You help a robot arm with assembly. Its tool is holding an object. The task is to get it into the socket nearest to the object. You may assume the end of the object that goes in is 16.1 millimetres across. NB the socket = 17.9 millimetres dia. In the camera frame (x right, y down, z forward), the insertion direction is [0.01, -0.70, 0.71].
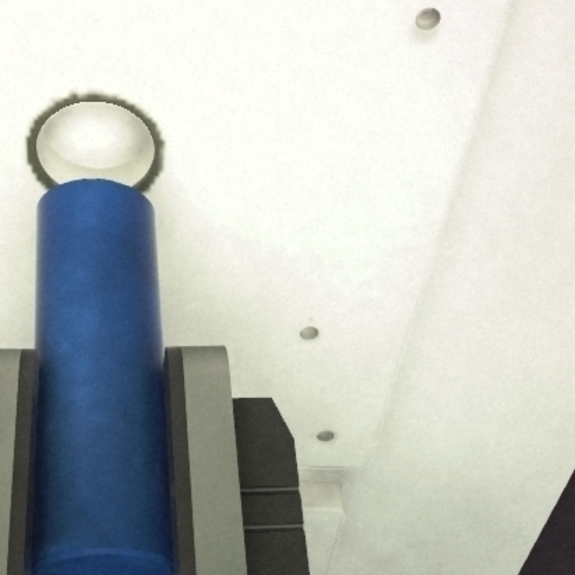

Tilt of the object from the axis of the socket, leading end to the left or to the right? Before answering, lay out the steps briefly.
Leading end at (96, 210)
30 mm back along its center line: (100, 416)
If it were straight, that would be at (83, 381)
The difference has a component of 19.8 px to the right
At about 8.73 px/mm, that's 19.8 / 8.73 = 2.3 mm
Its tail end leans asin(2.3 / 30) = 4° that way, so its leading end points to the left
Answer: Left
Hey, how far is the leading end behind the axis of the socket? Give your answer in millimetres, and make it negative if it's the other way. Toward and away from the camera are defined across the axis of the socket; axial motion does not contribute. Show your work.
Leading end at (96, 210), socket at (95, 153)
Gap along the axis ≈ 20.8 mm
Pushed straight in, it lands at (102, 120)
Its miss has a component of 33.1 px toward the viewer
Scale that way ≈ 5.55 px/mm
Offset = 33.1 / 5.55 = 6.0 mm
Answer: -6.0
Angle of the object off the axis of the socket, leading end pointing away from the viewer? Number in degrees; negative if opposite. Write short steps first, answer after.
Leading end at (96, 210)
30 mm back along its center line: (100, 416)
If it were straight, that would be at (83, 381)
The difference has a component of 40.5 px away from the viewer
At about 5.65 px/mm, that's 40.5 / 5.65 = 7.2 mm
Its tail end leans asin(7.2 / 30) = 14° that way, so its leading end points toward the viewer
Answer: -14
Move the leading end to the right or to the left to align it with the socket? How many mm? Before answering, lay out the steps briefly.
Leading end at (96, 210), socket at (95, 153)
Gap along the axis ≈ 20.8 mm
Pushed straight in, it lands at (102, 120)
Its miss has a component of 5.1 px to the right
Scale that way ≈ 6.74 px/mm
Offset = 5.1 / 6.74 = 0.8 mm
Answer: Left, 0.8 mm
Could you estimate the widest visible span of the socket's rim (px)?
119 px
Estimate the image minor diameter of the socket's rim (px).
96 px
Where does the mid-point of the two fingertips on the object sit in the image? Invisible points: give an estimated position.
(101, 435)
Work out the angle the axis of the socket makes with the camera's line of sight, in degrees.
36°
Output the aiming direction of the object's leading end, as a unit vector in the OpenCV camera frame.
[-0.04, -0.86, 0.52]
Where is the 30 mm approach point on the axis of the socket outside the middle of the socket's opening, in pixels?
(84, 290)
